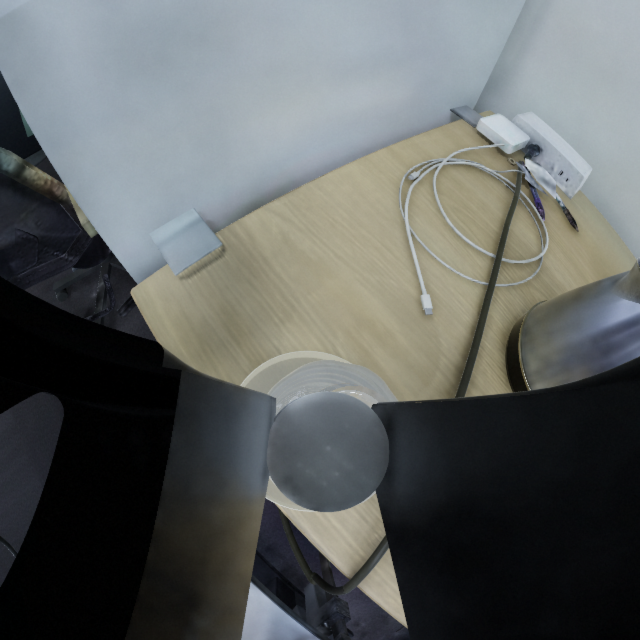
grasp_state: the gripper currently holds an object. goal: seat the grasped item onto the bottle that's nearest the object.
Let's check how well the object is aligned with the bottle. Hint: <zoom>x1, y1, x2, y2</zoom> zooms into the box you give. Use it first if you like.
<zoom>140, 300, 420, 580</zoom>
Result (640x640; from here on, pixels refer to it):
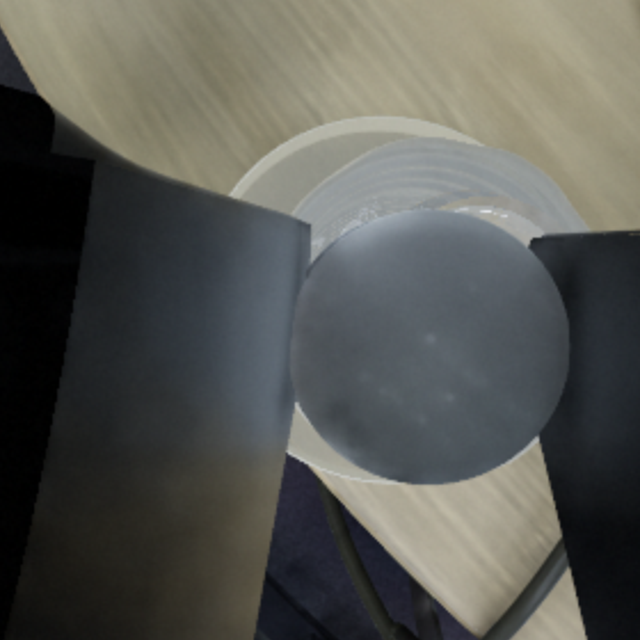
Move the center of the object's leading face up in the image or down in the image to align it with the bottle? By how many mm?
5.3 mm up
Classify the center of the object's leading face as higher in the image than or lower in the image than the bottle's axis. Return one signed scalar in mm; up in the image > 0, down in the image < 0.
-5.3
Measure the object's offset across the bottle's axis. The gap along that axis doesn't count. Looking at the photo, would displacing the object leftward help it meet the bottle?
No
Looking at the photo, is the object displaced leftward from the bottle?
Yes
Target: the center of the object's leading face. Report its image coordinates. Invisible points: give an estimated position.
(419, 344)
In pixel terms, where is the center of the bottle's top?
(491, 297)
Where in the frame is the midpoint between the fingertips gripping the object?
(408, 263)
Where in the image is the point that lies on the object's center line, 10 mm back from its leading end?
(430, 347)
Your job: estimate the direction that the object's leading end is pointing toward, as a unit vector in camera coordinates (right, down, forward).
[-0.09, 0.36, 0.93]
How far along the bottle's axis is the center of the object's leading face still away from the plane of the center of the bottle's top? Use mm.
Hard to tell when looking along the axis: roughly 3 to 14 mm. A side view would help.
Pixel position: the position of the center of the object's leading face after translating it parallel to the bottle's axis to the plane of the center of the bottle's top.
(412, 342)
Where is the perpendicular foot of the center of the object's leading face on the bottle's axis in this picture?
(506, 294)
